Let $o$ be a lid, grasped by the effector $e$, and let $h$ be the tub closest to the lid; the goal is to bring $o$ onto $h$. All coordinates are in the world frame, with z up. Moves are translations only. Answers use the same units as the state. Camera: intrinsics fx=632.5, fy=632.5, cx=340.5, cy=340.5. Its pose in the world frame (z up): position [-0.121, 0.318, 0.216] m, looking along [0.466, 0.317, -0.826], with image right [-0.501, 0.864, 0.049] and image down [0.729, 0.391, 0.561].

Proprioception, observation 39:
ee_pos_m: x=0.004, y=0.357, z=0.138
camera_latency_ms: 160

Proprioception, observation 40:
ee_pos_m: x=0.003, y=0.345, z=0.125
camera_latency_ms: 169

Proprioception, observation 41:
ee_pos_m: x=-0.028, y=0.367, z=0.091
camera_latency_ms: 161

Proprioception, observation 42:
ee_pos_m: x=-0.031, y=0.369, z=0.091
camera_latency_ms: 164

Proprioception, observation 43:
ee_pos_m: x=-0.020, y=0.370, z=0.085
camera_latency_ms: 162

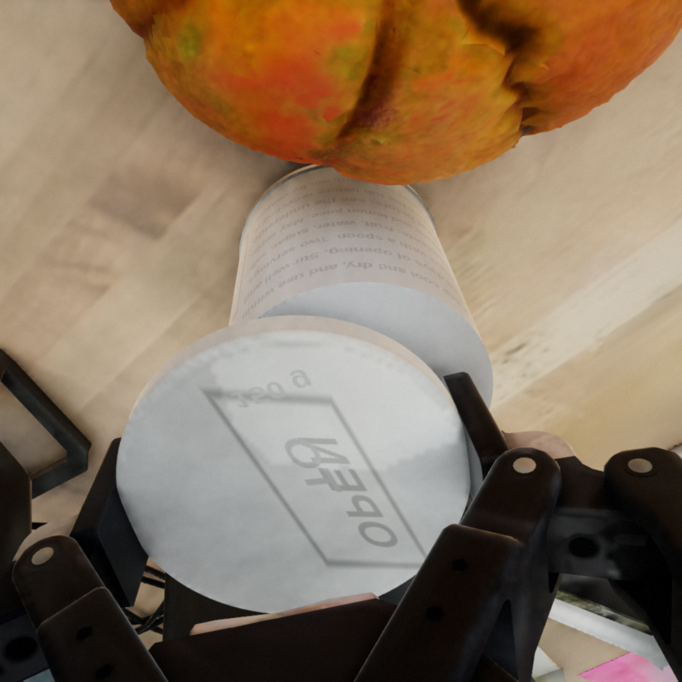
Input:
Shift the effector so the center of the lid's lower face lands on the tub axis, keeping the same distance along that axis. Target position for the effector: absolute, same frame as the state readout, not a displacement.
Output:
x=-0.027, y=0.384, z=0.085
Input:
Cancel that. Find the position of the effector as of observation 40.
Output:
x=0.003, y=0.345, z=0.125
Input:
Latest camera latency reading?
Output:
162 ms
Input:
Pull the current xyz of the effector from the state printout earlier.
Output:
x=-0.020, y=0.370, z=0.085
